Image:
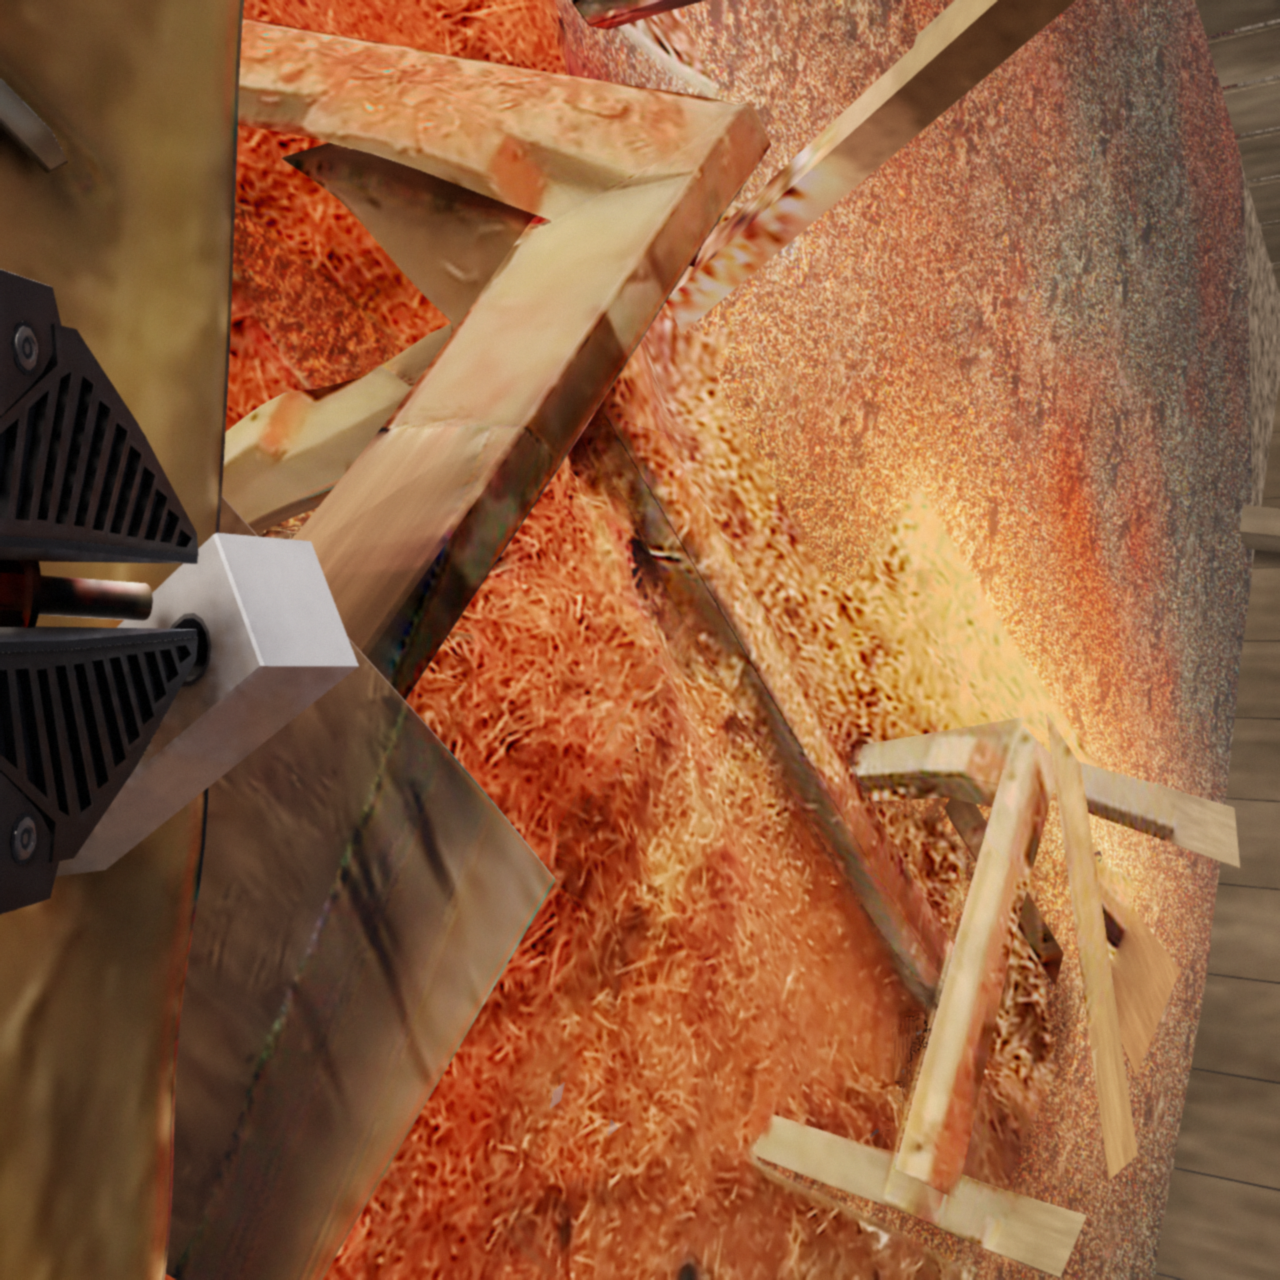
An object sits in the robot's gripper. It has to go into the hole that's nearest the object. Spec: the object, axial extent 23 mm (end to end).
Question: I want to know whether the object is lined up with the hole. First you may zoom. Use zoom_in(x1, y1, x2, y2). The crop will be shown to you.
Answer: zoom_in(0, 400, 330, 730)
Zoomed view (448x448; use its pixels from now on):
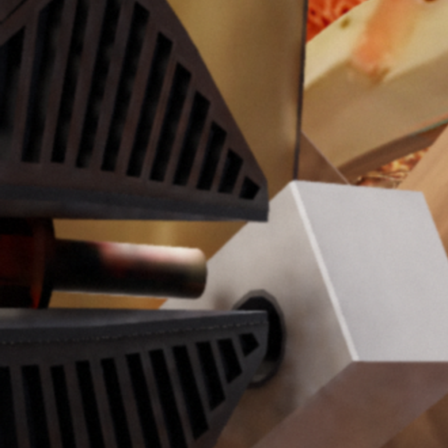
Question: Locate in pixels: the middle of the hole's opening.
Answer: (254, 339)
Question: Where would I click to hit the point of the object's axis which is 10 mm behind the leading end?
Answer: (107, 270)
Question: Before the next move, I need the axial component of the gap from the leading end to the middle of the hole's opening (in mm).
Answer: 3.9
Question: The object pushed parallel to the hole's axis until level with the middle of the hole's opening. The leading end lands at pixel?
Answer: (231, 275)
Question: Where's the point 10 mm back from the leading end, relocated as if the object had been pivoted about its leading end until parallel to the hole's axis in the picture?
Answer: (118, 271)
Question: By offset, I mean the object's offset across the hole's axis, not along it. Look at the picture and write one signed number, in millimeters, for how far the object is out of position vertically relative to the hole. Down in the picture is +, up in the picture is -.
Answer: -6.9 mm
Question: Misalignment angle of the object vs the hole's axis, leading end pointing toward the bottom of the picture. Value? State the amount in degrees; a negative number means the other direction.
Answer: 0
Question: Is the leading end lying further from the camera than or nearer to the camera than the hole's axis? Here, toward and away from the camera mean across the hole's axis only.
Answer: further
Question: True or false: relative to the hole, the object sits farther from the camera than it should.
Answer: True
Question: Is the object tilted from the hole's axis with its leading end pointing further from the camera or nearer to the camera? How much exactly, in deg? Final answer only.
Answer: 15° nearer
